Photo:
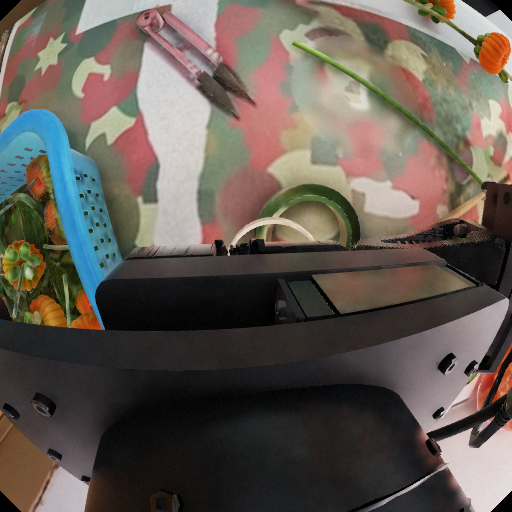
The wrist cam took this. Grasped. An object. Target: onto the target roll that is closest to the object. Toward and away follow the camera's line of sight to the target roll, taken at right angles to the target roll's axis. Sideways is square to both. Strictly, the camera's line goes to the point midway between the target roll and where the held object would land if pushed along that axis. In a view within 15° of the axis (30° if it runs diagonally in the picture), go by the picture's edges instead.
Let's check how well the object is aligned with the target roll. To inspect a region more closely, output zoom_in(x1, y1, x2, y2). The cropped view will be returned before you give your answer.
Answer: zoom_in(100, 110, 400, 410)
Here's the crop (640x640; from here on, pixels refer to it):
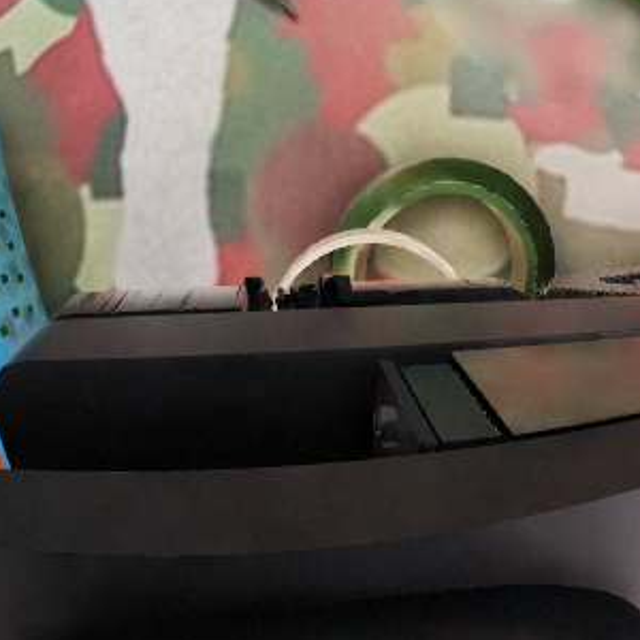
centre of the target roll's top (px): (448, 276)
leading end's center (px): (368, 327)
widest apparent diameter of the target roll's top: 233 px
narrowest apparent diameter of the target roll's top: 222 px
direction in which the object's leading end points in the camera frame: [0.02, -0.25, 0.97]
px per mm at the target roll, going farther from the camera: 3.6
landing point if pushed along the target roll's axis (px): (366, 316)
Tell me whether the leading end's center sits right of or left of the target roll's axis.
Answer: left
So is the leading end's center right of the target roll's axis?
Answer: no
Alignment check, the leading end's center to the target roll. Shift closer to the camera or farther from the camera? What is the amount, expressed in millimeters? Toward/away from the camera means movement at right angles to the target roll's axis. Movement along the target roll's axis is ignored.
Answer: closer, 0.7 mm
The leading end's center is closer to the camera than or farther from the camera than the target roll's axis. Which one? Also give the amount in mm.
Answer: farther, 0.7 mm
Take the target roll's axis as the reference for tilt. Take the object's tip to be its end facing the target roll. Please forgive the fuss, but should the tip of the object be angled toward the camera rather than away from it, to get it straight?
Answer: Yes
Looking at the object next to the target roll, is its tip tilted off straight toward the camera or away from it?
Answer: Its tip is tilted off away from the camera.
